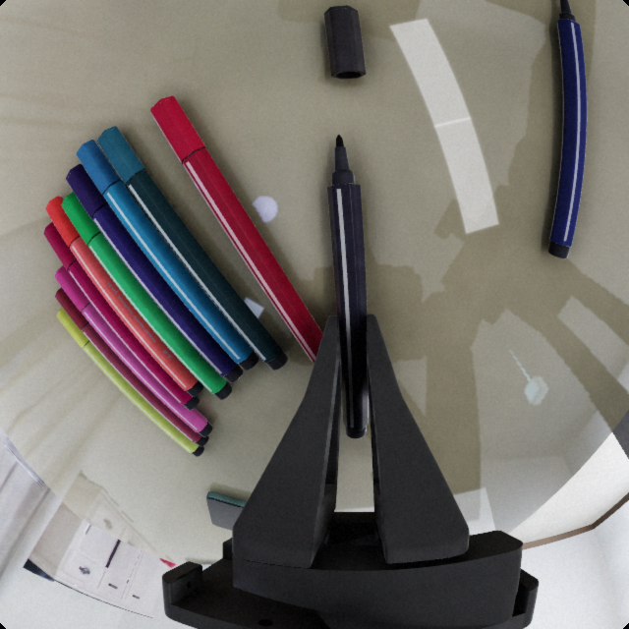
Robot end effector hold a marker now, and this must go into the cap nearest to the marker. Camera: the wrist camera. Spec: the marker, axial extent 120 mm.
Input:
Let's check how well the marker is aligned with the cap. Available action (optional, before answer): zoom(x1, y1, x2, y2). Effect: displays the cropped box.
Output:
zoom(270, 60, 460, 250)
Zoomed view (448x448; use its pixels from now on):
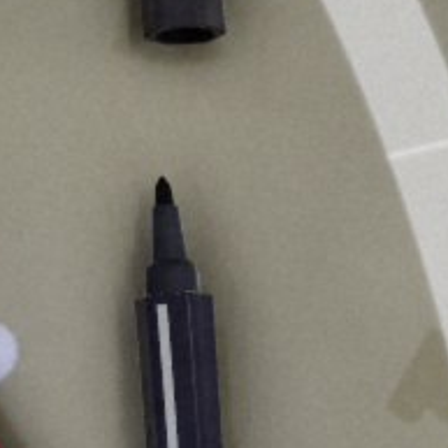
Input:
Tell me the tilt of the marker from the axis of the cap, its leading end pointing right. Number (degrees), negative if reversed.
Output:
-1
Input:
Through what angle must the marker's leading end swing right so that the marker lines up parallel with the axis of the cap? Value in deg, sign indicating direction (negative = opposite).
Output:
+1
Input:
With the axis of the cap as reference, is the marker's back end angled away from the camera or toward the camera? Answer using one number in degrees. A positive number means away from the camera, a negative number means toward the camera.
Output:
-8
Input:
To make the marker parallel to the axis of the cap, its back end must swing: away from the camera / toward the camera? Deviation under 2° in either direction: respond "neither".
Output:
away
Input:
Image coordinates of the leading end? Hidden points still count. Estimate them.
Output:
[161, 176]
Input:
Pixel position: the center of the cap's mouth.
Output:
[184, 35]
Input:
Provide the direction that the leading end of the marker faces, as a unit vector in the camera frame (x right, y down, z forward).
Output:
[-0.09, -0.93, -0.34]
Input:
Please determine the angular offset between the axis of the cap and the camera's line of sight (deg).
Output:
73°
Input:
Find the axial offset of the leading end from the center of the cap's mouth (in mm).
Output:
21.3 mm
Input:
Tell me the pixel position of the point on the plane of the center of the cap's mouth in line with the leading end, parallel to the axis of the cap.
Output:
[148, 37]
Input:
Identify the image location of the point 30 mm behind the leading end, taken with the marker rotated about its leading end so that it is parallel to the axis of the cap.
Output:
[176, 379]
